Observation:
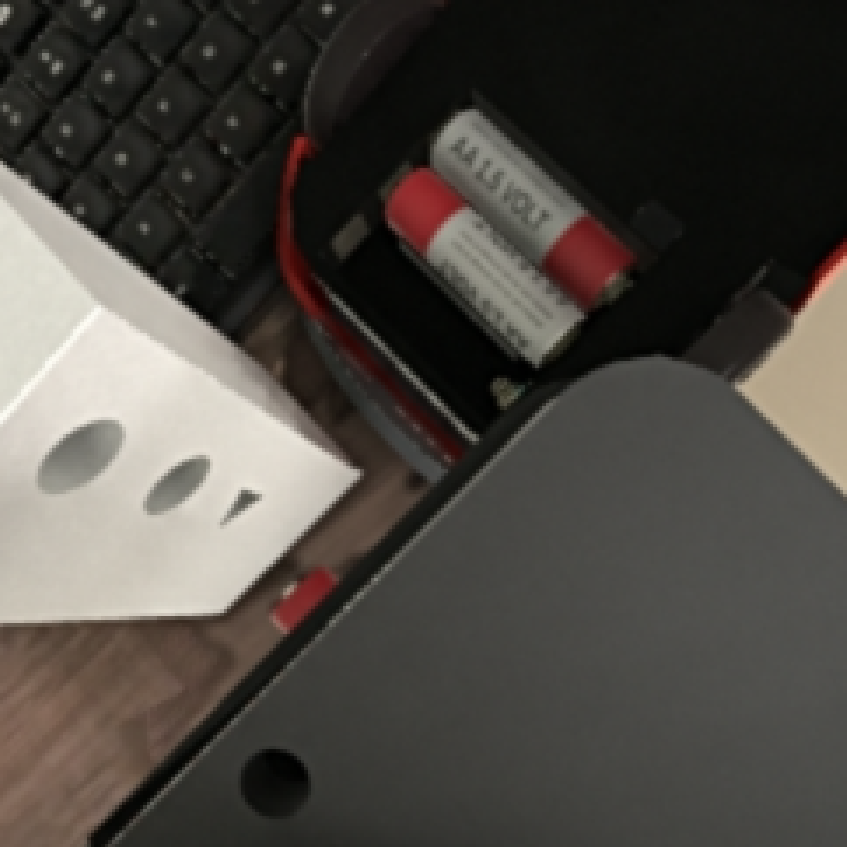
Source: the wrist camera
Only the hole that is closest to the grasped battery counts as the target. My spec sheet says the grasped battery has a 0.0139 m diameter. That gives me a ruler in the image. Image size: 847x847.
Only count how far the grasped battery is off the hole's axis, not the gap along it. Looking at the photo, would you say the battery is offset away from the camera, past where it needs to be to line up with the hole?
Yes
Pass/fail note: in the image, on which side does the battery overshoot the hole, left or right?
Right
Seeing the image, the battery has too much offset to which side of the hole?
The right
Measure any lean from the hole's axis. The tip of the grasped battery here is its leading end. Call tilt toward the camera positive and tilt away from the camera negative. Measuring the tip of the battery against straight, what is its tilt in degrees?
+7°
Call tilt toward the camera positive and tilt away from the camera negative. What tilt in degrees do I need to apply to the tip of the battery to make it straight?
-7°
